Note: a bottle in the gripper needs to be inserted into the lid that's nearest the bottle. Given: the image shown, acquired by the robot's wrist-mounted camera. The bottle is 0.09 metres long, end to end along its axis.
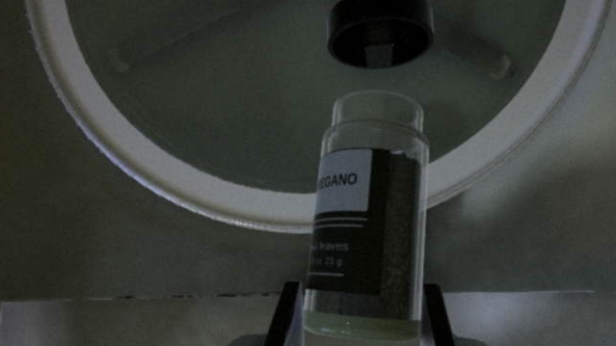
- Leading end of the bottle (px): (378, 112)

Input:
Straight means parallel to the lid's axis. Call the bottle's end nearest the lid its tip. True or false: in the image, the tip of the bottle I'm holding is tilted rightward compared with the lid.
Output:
True

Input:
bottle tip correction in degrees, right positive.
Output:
-7
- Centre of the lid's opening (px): (380, 46)
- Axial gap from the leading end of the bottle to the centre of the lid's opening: 0.028 m
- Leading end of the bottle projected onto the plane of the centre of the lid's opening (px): (374, 48)

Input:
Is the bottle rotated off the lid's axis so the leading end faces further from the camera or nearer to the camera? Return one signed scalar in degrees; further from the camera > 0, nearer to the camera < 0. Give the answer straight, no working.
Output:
7

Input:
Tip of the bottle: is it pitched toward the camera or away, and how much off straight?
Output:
Away, 7°
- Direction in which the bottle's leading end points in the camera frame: [0.09, -0.97, 0.22]

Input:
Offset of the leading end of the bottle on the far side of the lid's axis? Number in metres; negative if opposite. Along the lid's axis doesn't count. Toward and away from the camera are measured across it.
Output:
0.002

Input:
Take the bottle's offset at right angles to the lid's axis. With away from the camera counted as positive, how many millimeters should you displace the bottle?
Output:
-2 mm
